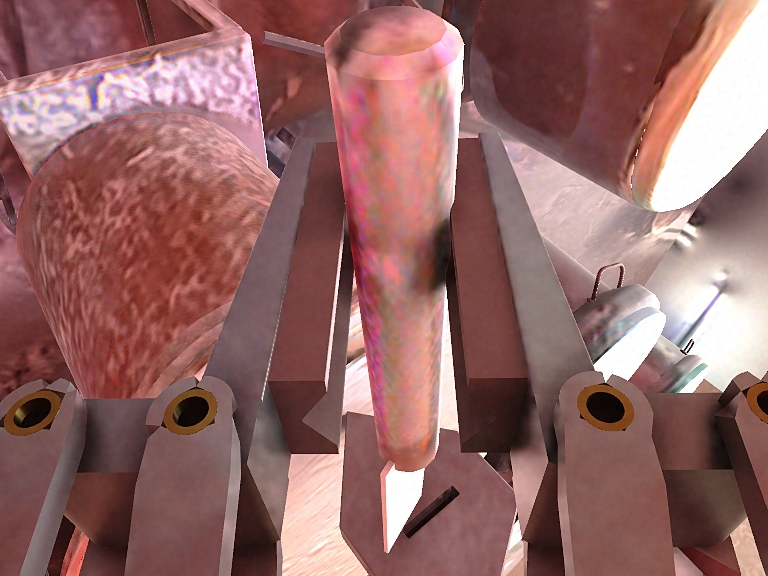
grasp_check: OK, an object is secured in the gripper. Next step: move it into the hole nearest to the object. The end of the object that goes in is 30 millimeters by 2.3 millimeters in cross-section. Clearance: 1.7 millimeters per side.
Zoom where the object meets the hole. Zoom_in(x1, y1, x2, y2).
zoom_in(300, 386, 490, 576)
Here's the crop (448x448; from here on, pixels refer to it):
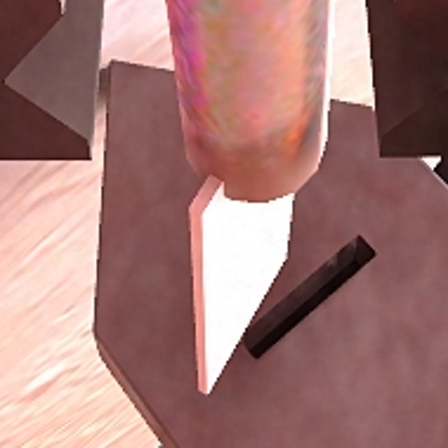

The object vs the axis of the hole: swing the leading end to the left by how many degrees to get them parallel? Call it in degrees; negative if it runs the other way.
0

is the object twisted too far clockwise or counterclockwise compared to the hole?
counterclockwise

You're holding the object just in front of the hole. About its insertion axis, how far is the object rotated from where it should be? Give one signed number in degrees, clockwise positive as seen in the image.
-19°

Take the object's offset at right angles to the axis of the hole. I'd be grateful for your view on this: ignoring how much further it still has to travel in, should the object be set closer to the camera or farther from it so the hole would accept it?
farther

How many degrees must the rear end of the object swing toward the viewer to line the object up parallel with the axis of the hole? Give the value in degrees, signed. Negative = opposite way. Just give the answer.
-1
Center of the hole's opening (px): [308, 295]
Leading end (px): [243, 321]
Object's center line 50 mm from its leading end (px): [243, 229]
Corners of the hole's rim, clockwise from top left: [237, 337], [359, 233], [377, 254], [255, 360]
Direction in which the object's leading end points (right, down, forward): [0.03, 0.63, 0.78]
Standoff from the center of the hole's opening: 13 mm
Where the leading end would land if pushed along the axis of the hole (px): [243, 342]
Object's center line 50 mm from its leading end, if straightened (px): [242, 224]
